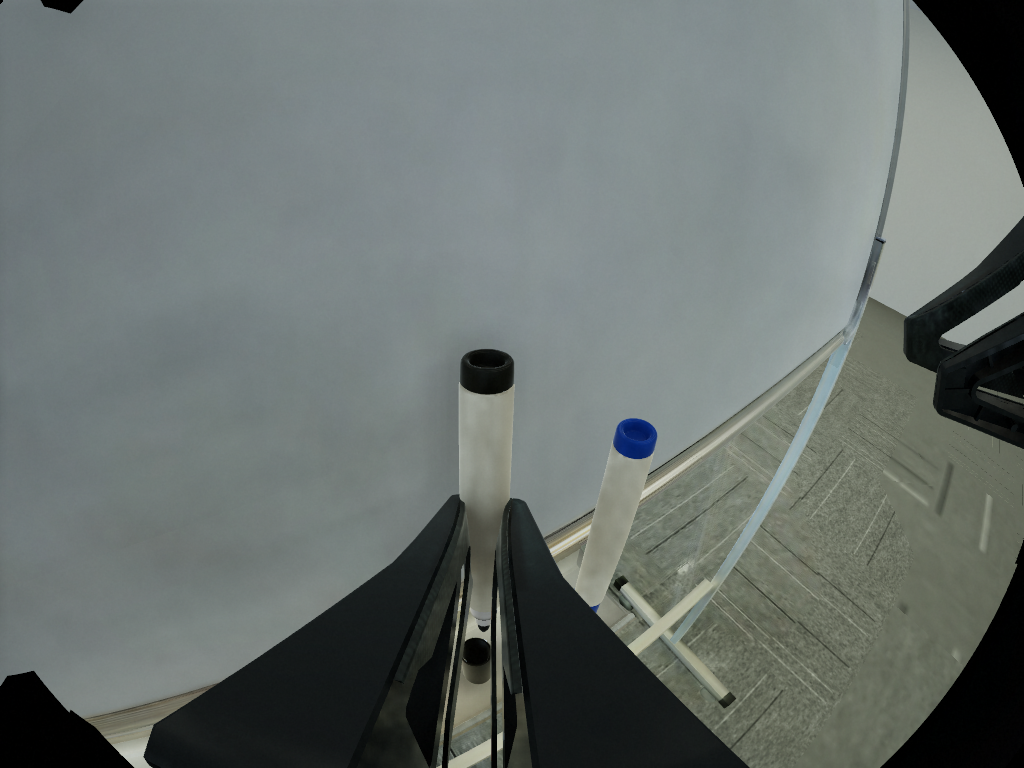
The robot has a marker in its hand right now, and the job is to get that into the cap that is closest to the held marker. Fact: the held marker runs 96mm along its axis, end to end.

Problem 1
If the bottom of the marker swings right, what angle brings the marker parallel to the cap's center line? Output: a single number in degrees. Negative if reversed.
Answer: 1
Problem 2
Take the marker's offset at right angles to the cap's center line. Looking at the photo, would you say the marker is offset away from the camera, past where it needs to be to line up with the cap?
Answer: Yes
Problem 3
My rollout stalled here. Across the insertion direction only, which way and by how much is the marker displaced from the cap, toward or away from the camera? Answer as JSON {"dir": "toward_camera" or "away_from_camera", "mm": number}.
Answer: {"dir": "away_from_camera", "mm": 6.6}
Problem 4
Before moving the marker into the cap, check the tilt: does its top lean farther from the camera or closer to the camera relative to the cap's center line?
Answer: farther
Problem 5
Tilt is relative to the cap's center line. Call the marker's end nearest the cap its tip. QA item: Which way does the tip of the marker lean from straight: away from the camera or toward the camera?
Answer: The tip leans 6° toward the camera.
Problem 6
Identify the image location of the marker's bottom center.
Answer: (483, 630)
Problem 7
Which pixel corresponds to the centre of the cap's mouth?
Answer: (475, 651)
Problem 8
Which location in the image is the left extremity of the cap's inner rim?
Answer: (461, 651)
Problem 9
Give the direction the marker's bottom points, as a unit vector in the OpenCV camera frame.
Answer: [-0.05, 0.88, 0.48]
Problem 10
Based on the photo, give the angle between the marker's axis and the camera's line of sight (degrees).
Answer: 29°
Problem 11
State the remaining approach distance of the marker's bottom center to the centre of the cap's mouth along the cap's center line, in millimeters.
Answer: 2.6 mm
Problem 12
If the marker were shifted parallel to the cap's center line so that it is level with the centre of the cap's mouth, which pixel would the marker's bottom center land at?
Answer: (483, 633)
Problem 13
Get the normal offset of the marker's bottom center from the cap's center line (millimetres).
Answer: 7.2 mm
